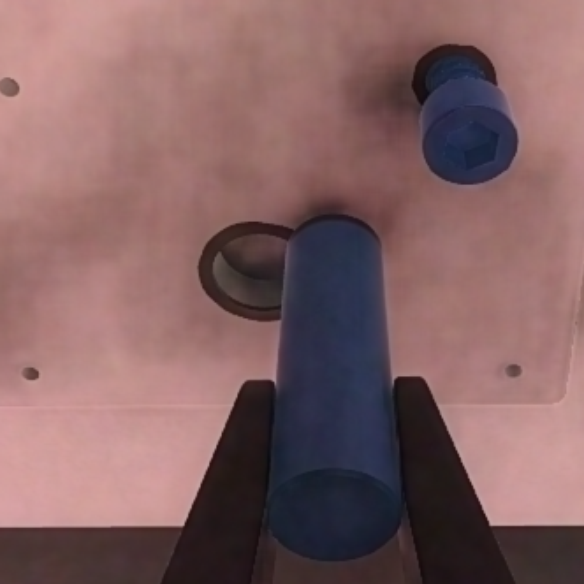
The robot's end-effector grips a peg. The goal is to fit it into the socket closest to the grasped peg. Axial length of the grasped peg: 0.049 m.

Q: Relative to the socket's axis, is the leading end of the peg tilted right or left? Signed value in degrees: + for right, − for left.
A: -0.7

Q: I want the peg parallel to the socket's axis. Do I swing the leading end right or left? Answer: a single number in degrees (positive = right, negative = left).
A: 0.7

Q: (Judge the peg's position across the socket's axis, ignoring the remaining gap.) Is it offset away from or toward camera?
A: Toward

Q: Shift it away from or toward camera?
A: Away

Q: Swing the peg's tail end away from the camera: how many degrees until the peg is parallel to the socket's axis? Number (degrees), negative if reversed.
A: 1.4

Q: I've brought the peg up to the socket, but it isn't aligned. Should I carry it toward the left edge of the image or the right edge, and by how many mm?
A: The left edge, 12 mm

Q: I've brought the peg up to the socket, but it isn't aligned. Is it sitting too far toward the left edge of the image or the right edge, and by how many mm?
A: The right edge, 12 mm
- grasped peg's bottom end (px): (334, 251)
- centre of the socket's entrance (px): (261, 273)
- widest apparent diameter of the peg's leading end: 96 px
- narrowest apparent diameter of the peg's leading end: 77 px
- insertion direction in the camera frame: [0.01, -0.46, 0.89]
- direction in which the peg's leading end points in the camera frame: [-0.01, -0.44, 0.90]
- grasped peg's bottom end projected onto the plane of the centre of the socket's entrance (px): (334, 241)
